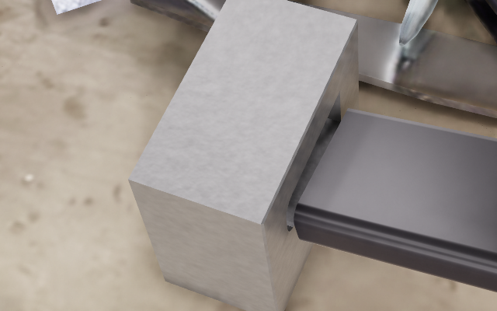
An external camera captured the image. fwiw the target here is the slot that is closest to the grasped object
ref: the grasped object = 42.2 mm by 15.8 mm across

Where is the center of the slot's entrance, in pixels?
(314, 163)
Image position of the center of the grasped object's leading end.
(325, 176)
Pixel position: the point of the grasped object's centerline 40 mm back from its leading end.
(452, 206)
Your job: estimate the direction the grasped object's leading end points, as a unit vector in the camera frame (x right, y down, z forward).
[-0.87, -0.20, 0.44]
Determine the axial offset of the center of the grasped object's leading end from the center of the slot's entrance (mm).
3.4 mm
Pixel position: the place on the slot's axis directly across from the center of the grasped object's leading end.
(325, 167)
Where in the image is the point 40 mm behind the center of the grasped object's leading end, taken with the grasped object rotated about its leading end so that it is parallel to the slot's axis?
(453, 217)
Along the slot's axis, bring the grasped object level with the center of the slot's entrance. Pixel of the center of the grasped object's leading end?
(314, 173)
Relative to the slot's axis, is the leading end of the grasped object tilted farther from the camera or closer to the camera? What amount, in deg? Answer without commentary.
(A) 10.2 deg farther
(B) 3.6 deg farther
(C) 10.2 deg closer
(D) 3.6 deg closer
A
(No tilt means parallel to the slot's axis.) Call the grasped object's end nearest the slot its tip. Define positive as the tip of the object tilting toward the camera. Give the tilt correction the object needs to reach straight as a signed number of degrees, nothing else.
10.2
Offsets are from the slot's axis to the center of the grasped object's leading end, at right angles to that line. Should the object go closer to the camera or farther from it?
Closer
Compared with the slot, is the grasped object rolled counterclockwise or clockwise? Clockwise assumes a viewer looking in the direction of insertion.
Clockwise
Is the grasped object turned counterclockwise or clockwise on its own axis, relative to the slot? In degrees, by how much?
Clockwise, 4.4 deg
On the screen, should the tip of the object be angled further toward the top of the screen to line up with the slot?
Yes
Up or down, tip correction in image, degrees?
Up 4.2°
